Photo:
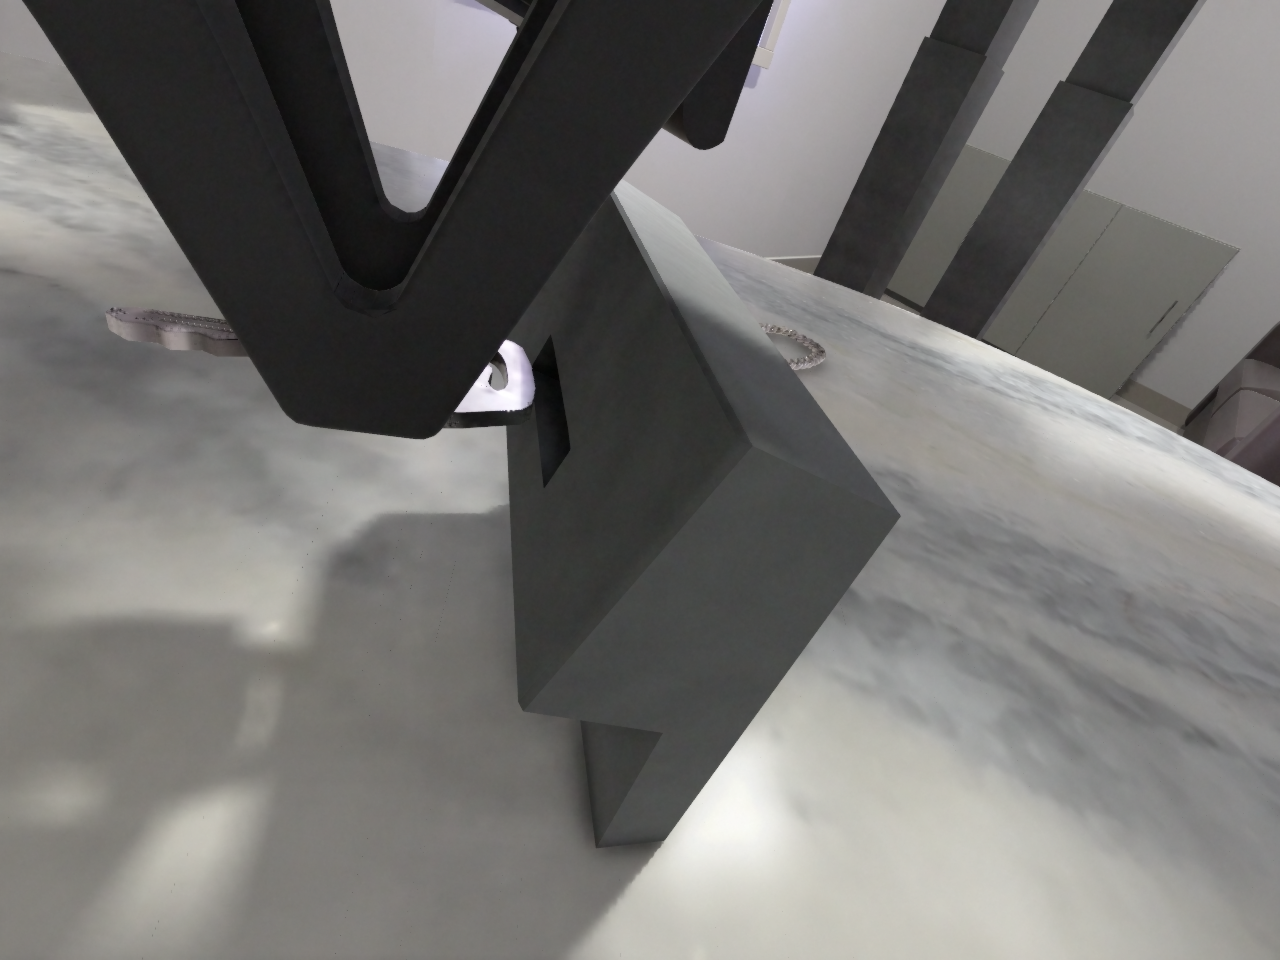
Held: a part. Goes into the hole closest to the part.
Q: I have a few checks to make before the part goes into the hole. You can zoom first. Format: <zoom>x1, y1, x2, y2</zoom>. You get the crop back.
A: <zoom>50, 0, 710, 660</zoom>
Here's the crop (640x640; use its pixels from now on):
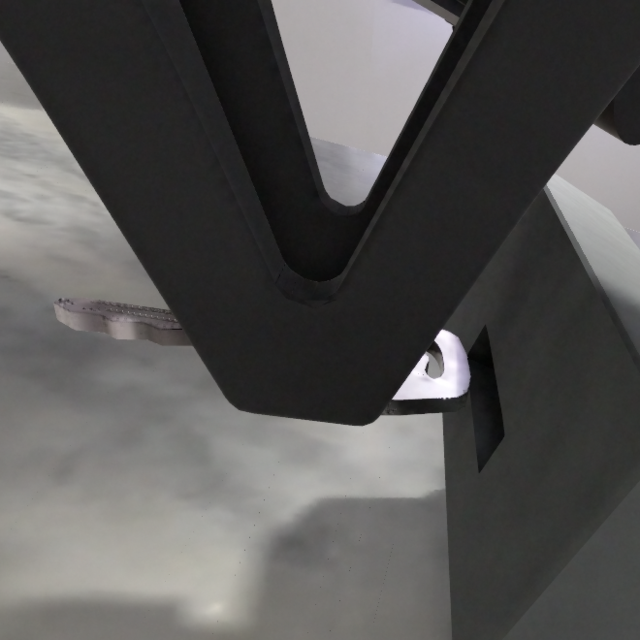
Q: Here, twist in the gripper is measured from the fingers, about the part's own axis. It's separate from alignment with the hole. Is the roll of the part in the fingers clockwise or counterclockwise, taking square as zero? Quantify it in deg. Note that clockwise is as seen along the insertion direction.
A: clockwise, 2°
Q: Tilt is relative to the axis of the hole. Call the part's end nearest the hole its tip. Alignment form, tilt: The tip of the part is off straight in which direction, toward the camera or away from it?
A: The tip is off straight by 9° toward the camera.
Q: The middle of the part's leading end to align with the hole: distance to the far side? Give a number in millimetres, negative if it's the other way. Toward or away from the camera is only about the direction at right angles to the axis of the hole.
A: -2.8
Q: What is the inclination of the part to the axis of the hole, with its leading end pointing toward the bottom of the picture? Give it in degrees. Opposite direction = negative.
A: -15
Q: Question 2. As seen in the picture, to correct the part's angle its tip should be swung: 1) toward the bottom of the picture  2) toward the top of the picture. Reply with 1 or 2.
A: 1
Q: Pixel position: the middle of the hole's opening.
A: [482, 389]
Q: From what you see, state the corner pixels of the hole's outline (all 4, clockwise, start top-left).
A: [486, 322], [505, 434], [478, 474], [466, 356]
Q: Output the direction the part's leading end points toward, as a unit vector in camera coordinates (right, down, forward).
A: [0.94, 0.11, 0.31]
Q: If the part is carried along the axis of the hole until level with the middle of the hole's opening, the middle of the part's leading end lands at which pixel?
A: [481, 377]
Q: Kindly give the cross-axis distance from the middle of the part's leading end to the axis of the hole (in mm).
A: 3.1 mm
